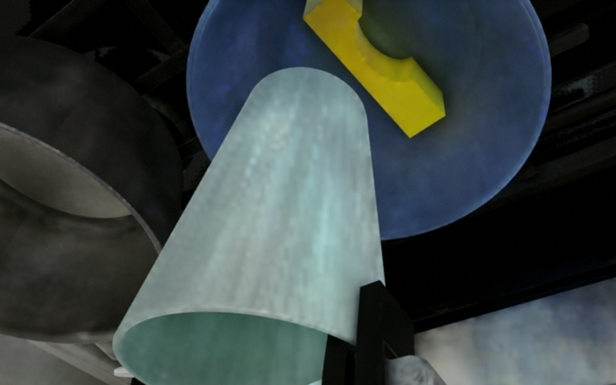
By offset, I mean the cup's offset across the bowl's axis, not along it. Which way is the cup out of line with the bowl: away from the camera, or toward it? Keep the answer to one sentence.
It is out of line toward the camera.

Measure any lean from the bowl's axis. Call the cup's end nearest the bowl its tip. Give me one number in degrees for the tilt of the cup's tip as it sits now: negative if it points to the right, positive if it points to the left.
-2°

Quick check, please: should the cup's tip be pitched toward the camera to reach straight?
No

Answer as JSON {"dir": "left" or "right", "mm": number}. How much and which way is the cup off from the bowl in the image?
{"dir": "left", "mm": 27.0}

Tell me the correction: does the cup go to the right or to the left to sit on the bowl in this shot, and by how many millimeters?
To the right, 27.0 millimeters

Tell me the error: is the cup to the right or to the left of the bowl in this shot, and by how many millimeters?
To the left, 27.0 millimeters
